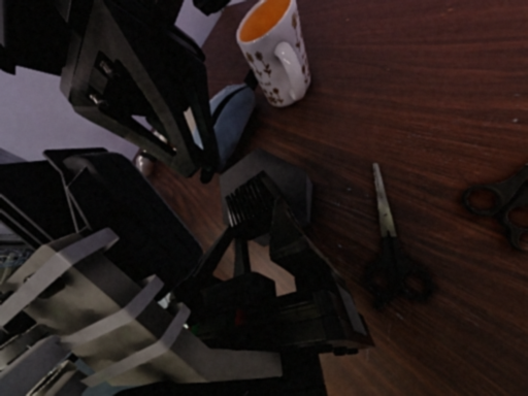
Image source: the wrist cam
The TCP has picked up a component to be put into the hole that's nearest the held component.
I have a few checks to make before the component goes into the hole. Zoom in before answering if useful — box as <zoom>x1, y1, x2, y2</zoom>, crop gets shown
<zoom>210, 160, 320, 270</zoom>
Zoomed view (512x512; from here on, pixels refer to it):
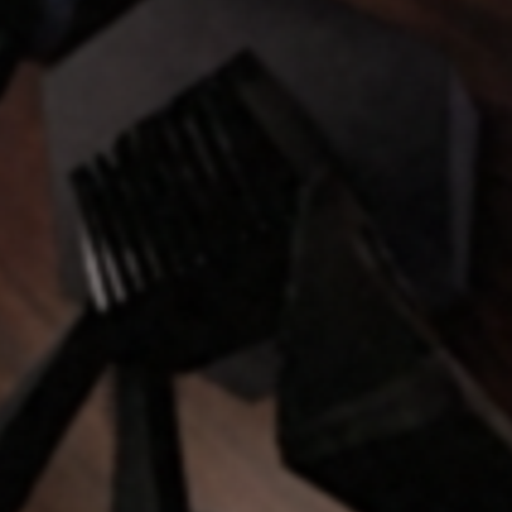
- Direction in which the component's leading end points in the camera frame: [0.21, -0.31, 0.93]
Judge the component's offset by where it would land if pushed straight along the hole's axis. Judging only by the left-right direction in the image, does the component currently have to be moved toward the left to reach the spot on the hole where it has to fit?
Yes
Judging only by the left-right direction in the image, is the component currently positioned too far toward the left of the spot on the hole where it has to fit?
No
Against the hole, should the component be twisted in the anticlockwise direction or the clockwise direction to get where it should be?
anticlockwise
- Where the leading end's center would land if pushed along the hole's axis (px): (252, 195)
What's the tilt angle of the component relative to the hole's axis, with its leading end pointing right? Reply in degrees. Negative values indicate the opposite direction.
0
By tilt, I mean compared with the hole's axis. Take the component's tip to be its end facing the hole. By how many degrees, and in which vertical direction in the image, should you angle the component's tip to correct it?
9° down
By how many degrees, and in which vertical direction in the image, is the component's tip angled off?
9° up
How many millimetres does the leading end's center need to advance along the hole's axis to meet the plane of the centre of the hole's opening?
Unclear from this far: roughly 29 to 49 mm. A closer look would help.
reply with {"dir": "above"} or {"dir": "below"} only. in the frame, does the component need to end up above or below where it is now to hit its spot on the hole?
{"dir": "above"}
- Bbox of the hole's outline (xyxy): [101, 37, 383, 321]
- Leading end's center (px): (214, 227)
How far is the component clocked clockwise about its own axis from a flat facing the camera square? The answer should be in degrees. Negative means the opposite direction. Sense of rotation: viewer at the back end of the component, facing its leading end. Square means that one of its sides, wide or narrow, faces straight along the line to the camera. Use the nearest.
25
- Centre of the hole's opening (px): (237, 185)
